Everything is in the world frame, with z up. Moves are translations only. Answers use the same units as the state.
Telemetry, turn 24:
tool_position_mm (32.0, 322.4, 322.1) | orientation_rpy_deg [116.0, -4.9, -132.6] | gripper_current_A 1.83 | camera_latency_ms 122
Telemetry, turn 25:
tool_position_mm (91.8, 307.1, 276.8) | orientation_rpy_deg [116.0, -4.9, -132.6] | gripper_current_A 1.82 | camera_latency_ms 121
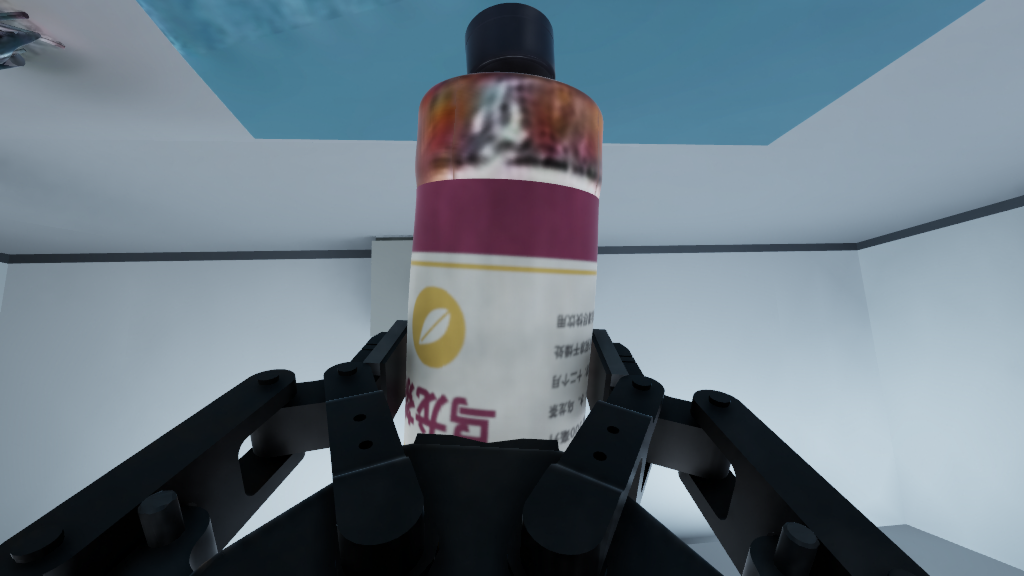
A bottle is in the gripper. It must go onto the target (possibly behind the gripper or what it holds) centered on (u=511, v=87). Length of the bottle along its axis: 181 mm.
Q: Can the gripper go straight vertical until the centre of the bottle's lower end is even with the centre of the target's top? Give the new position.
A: (91.8, 307.1, 271.0)
